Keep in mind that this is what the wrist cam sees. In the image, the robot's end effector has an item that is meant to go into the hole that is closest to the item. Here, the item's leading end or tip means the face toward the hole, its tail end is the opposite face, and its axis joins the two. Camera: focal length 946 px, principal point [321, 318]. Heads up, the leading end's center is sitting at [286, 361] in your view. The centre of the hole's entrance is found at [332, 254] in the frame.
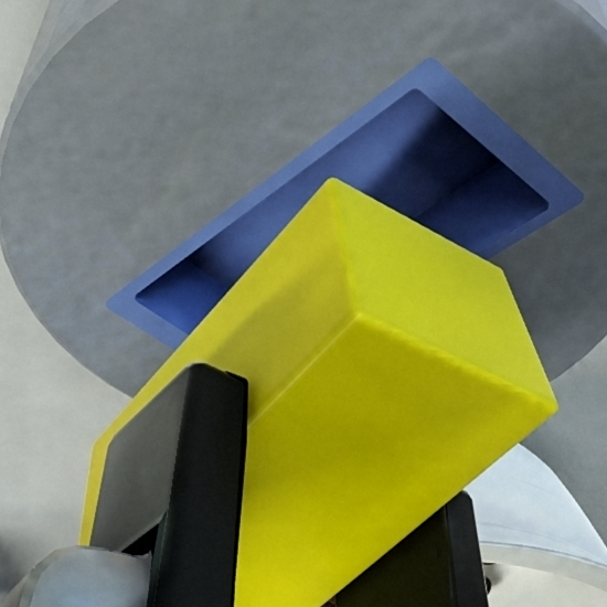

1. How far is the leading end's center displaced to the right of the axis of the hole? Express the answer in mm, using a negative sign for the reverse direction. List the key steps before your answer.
Leading end at [286, 361], hole at [332, 254]
Gap along the axis ≈ 22.4 mm
Pushed straight in, it lands at [288, 256]
Its miss has a component of 44.3 px to the left
Scale that way ≈ 6.17 px/mm
Offset = 44.3 / 6.17 = 7.2 mm
So: -7.2
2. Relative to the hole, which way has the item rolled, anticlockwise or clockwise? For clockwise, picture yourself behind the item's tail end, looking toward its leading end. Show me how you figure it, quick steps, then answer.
Across its leading end, its midline runs from [202, 316] to [362, 401]
Matched to the hole, that would run from [212, 307] to [352, 409]
So it's rolled about 9° anticlockwise
So: Anticlockwise
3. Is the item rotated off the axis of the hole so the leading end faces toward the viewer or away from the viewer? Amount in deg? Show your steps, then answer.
If it were straight, the item would be seen about 49° from end-on
It's seen about 42° from end-on
Its tail end leans 49 - 42 = 7° toward the viewer, so its leading end points away from the viewer
So: 7° away
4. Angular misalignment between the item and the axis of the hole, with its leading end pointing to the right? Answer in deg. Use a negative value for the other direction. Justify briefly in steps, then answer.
Leading end at [286, 361]
20 mm back along its center line: [295, 464]
If it were straight, that would be at [284, 476]
The difference has a component of 11.6 px to the right
At about 7.66 px/mm, that's 11.6 / 7.66 = 1.5 mm
Its tail end leans asin(1.5 / 20) = 4° that way, so its leading end points to the left
So: -4
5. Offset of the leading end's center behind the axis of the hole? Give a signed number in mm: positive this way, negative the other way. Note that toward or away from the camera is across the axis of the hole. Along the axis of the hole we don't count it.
0.4
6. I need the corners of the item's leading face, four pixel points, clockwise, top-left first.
[338, 162], [502, 271], [246, 510], [90, 443]
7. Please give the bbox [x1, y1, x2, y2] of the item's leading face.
[90, 162, 502, 510]
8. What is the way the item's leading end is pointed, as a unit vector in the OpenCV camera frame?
[-0.09, -0.63, 0.77]
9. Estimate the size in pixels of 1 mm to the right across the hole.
6.2
